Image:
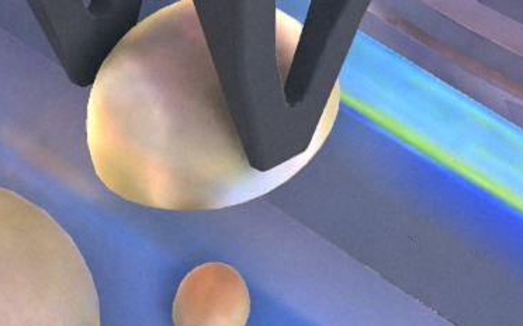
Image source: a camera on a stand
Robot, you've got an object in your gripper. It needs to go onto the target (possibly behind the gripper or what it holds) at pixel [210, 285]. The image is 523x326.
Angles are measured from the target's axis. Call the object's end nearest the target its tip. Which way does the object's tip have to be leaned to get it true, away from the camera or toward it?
Away
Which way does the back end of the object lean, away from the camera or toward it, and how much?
Away from the camera, 6 degrees.
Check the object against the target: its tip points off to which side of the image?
Right
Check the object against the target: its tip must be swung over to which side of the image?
Left
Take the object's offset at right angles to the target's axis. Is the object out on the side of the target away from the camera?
Yes
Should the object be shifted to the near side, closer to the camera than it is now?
Yes
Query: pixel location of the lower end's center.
(214, 119)
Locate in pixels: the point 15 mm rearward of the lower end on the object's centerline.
(197, 69)
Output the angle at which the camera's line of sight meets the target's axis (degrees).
38
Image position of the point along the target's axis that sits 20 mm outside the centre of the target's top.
(210, 231)
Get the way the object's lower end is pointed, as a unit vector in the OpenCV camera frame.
[0.24, 0.65, 0.72]
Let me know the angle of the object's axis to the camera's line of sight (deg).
48
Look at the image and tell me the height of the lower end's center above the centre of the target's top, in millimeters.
52.3
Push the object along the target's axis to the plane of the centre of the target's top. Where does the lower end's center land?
(217, 268)
